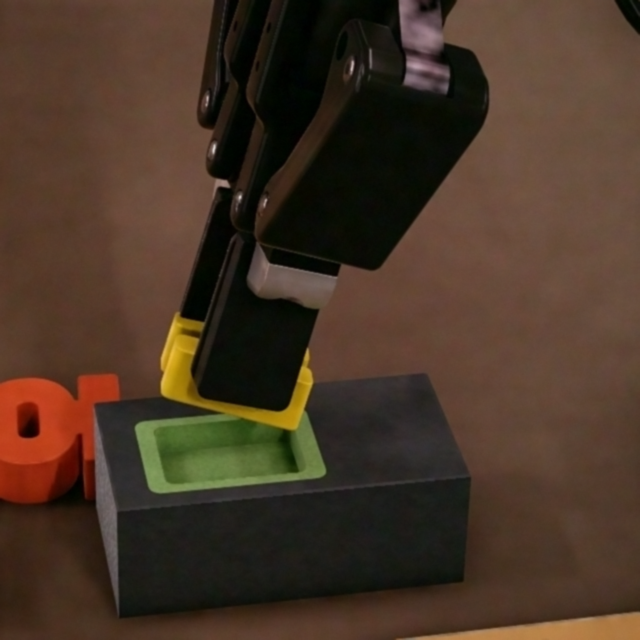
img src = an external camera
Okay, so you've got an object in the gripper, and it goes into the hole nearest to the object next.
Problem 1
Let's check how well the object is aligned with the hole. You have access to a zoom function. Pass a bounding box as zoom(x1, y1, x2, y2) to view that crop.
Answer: zoom(40, 290, 340, 590)
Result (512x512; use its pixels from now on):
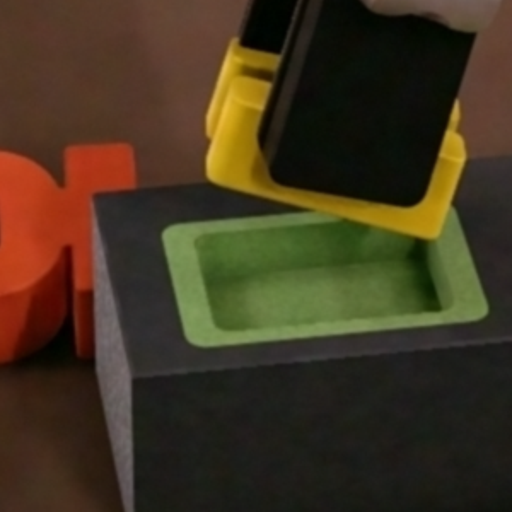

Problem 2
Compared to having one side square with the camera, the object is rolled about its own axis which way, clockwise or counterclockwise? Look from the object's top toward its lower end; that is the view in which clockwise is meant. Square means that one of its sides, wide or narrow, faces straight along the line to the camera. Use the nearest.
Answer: counterclockwise

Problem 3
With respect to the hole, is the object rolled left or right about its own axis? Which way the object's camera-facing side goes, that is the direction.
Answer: left

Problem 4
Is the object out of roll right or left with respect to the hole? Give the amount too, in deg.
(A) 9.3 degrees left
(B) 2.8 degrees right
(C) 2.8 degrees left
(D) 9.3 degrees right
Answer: A

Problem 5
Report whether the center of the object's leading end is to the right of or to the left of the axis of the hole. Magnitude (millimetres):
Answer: 0.5 mm left

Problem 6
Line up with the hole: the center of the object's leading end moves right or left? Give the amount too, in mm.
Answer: 0.5 mm right

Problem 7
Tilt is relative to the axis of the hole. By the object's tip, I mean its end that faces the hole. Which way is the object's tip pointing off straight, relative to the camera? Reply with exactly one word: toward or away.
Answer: toward

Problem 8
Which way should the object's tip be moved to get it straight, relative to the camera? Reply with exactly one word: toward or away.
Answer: away
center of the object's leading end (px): [320, 178]
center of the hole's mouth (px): [323, 271]
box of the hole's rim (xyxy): [191, 213, 458, 333]
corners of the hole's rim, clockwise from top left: [191, 234], [426, 213], [458, 309], [215, 333]
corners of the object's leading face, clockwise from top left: [204, 114], [430, 174], [439, 244], [205, 183]
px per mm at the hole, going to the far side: 4.3
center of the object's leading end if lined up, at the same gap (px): [324, 179]
